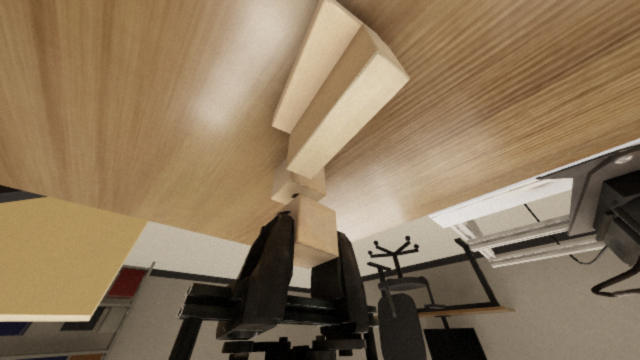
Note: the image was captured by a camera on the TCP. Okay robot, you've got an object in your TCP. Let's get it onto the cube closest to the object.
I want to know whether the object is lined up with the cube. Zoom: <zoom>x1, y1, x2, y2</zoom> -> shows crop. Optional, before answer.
<zoom>240, 120, 370, 250</zoom>
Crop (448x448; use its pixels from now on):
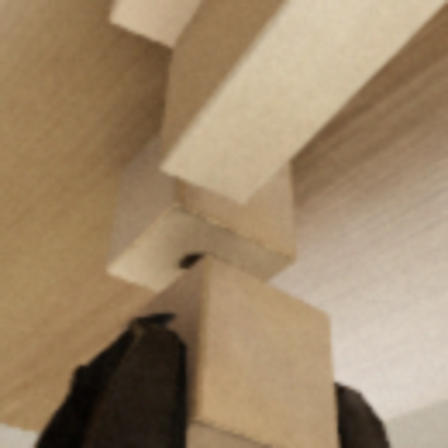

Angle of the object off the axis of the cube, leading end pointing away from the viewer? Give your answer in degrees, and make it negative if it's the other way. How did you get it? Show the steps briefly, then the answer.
If it were straight, the object would be seen about 61° from end-on
It's seen about 58° from end-on
Its rear end leans 61 - 58 = 3° toward the viewer, so its leading end points away from the viewer
Final answer: 3

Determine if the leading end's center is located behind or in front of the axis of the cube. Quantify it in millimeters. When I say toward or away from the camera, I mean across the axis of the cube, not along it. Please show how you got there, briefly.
Leading end at (225, 319), cube at (201, 268)
Gap along the axis ≈ 13.9 mm
Pushed straight on, it lands at (227, 261)
Its miss has a component of 7.9 px toward the viewer
Scale that way ≈ 2.64 px/mm
Offset = 7.9 / 2.64 = 3.0 mm
Final answer: In front, 3.0 mm
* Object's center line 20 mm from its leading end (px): (221, 417)
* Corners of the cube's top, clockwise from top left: (101, 274), (176, 205), (302, 262), (220, 317)
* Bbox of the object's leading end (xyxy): [117, 251, 335, 372]
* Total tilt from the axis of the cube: 3°
